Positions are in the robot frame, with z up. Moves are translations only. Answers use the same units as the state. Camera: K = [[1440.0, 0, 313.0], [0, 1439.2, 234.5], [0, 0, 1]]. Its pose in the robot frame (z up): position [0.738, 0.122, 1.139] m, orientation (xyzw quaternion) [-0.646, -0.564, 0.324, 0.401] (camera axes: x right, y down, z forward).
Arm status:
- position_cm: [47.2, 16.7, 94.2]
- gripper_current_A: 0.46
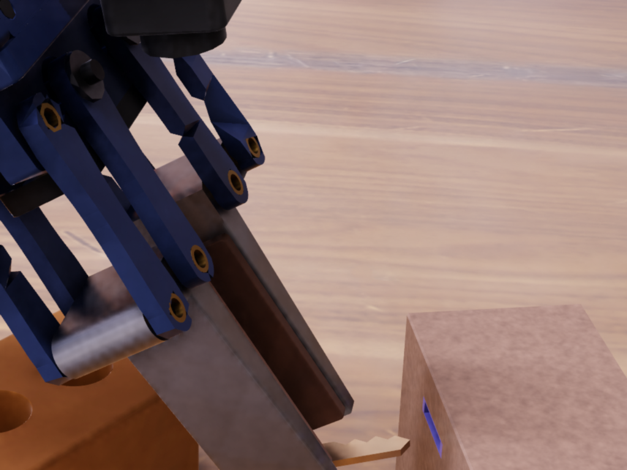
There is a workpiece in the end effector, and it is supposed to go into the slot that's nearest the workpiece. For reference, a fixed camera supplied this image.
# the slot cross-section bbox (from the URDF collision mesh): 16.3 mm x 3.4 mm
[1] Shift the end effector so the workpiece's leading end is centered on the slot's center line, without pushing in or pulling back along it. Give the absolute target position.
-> [47.0, 16.7, 94.5]

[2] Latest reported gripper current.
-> 0.46 A
